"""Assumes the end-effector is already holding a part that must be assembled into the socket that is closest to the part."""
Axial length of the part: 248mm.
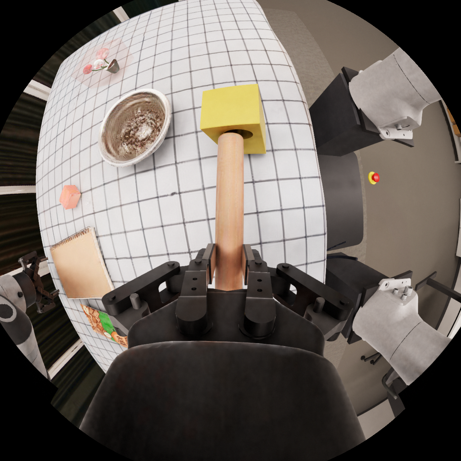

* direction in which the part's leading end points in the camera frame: [0.01, -1.00, 0.03]
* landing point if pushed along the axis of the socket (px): [230, 134]
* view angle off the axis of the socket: 67°
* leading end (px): [230, 137]
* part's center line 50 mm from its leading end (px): [230, 179]
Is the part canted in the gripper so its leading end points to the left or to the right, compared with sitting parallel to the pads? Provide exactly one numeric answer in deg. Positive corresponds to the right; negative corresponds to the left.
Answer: 0
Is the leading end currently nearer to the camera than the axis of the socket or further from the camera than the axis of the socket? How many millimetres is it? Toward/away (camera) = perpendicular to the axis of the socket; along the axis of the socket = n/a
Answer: Hard to tell from this view: probably between 6.0 mm nearer and 7.0 mm further. A closer look or another angle would help.
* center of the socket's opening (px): [237, 134]
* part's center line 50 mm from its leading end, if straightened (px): [230, 181]
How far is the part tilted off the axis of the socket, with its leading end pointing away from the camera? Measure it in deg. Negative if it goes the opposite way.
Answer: 11
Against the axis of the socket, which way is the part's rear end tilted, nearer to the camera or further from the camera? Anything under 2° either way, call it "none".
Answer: nearer
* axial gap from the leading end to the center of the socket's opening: 3.7 mm
